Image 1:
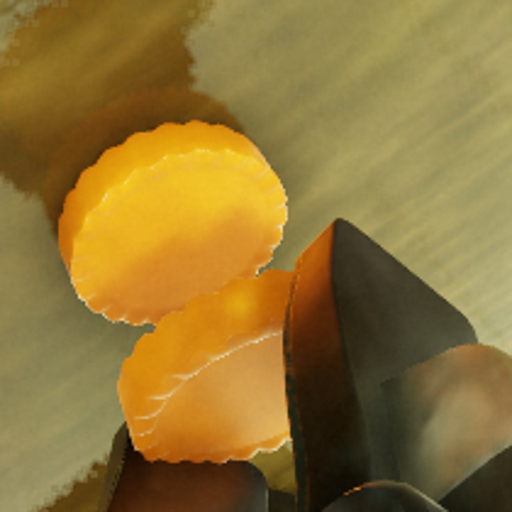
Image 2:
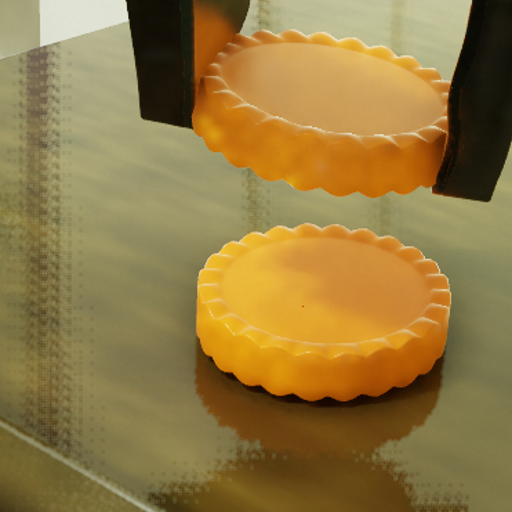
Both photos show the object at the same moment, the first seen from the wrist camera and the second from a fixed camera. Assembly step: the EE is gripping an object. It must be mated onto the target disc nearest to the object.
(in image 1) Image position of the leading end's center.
(245, 351)
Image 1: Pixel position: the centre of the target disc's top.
(185, 247)
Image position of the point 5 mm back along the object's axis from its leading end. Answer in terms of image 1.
(260, 386)
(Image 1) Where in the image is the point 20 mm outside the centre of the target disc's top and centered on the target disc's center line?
(243, 355)
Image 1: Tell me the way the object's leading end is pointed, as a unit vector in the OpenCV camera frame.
[-0.35, -0.77, 0.53]
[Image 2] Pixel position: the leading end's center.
(324, 134)
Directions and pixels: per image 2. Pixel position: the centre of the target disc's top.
(325, 282)
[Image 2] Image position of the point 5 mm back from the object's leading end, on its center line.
(331, 96)
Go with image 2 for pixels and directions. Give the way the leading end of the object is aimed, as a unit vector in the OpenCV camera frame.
[-0.21, 0.89, 0.40]
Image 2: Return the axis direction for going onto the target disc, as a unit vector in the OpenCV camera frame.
[-0.10, 0.91, 0.40]
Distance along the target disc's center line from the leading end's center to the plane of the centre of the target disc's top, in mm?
20.6 mm
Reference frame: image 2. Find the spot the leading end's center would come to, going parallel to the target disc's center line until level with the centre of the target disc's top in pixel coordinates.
(314, 284)
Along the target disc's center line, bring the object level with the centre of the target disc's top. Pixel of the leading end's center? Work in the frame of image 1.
(184, 239)
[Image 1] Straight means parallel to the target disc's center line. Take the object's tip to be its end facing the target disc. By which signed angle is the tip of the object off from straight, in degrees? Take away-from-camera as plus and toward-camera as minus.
-4°
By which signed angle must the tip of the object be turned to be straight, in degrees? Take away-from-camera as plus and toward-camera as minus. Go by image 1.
+4°
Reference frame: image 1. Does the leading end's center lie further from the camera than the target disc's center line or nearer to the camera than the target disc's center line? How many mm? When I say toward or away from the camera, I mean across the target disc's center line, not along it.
Nearer, 1.5 mm
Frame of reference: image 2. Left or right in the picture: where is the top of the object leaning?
Right
